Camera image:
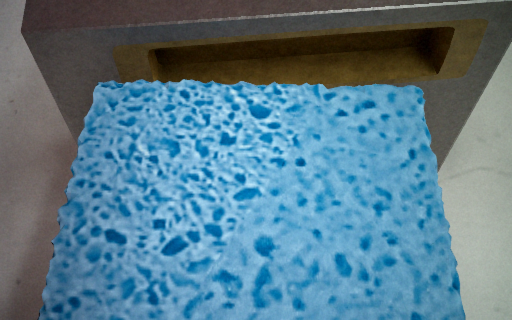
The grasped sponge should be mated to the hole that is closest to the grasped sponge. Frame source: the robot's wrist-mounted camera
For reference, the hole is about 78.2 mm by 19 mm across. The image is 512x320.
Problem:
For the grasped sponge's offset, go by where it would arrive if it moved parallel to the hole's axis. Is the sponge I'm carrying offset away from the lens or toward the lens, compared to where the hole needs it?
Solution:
It's offset toward the lens.

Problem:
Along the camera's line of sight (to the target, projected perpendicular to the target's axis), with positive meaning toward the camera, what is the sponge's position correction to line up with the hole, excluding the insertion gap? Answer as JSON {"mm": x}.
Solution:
{"mm": -4}

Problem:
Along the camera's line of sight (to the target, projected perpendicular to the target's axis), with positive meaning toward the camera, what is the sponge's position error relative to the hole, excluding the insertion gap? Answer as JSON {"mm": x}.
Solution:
{"mm": 4}

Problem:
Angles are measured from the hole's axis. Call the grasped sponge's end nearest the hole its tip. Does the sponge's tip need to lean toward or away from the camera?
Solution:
It needs to lean toward the camera.

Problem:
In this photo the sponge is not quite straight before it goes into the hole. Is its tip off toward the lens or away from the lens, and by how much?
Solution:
Away from the lens, 2.5°

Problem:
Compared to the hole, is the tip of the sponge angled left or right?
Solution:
Right.

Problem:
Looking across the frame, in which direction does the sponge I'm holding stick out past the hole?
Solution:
To the left.

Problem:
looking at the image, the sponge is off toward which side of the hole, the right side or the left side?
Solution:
the left side

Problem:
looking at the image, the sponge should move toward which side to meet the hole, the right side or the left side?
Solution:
the right side
